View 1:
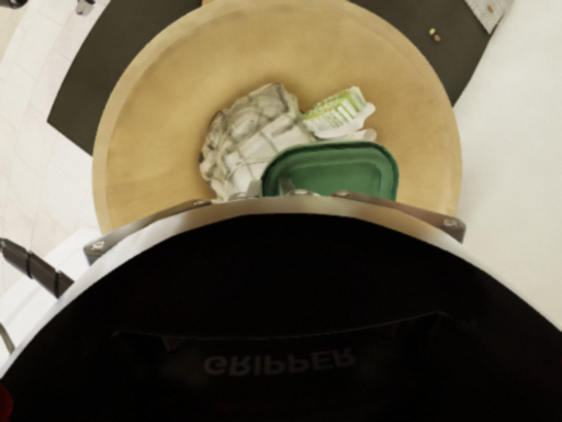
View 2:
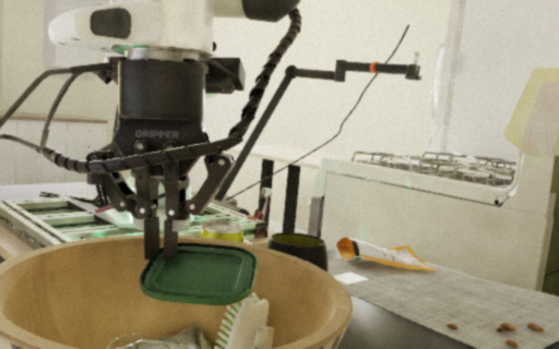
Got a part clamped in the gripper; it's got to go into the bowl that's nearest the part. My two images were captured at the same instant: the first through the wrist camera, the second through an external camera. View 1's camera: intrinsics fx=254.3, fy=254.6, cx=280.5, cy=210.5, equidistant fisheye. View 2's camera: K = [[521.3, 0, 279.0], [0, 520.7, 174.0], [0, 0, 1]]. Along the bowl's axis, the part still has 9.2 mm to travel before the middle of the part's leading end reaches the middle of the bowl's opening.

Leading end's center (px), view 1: (330, 207)
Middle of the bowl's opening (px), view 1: (300, 203)
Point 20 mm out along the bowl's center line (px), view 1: (306, 213)
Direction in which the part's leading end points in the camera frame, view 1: [-0.12, -0.51, 0.85]
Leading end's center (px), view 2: (200, 274)
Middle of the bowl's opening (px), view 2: (179, 281)
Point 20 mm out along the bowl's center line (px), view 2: (180, 259)
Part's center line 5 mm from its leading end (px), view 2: (201, 269)
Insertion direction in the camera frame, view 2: [-0.09, 0.99, 0.13]
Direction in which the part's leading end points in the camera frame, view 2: [-0.06, 0.95, 0.31]
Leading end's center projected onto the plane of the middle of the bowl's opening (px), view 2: (200, 284)
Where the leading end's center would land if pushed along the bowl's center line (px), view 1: (326, 203)
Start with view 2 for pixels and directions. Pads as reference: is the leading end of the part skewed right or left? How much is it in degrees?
Can't tell exactly from this view: somewhere between 15 deg left and 21 deg right. A closer look or another angle would help.
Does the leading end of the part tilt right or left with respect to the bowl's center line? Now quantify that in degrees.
Right, 3 deg
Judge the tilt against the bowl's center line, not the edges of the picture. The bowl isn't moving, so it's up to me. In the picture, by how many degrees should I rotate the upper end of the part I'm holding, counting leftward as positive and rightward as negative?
-3°
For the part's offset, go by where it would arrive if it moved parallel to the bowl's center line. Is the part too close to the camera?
Yes.
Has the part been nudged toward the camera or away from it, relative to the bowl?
Toward it
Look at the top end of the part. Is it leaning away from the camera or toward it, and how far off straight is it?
Toward the camera, 10 degrees
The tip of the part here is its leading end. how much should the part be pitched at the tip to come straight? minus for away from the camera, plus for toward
+10°
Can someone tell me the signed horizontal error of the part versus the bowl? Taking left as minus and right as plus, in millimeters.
+18.6 mm
